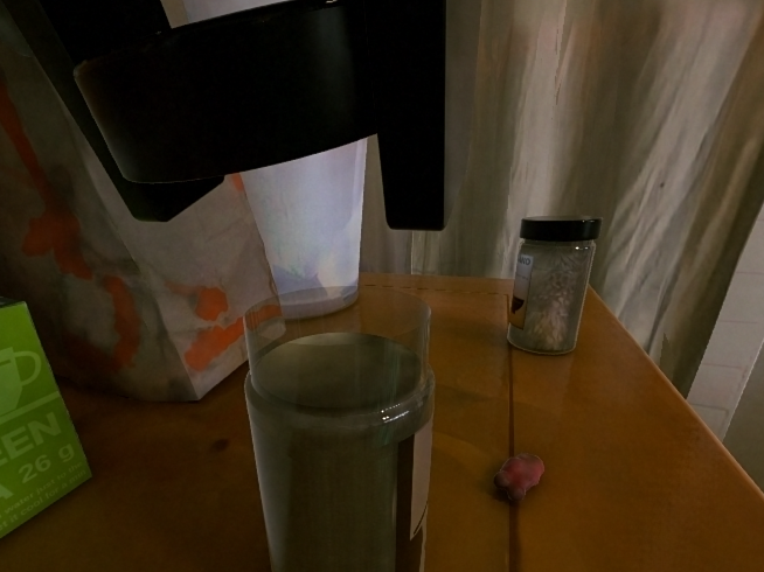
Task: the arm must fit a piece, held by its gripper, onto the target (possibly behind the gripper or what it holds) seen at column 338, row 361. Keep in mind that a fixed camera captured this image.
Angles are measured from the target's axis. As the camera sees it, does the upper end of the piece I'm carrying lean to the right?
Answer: No
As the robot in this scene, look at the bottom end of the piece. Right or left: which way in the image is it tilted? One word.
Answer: right
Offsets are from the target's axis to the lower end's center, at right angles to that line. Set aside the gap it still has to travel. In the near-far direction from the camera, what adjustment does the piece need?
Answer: Move it farther from the camera.
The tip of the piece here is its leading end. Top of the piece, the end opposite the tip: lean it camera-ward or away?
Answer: Away
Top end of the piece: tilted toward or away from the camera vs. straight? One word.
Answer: toward
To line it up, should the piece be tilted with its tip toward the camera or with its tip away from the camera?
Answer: Tilt it 17° with its tip toward the camera.
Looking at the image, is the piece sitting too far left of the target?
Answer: Yes
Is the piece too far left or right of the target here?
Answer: left
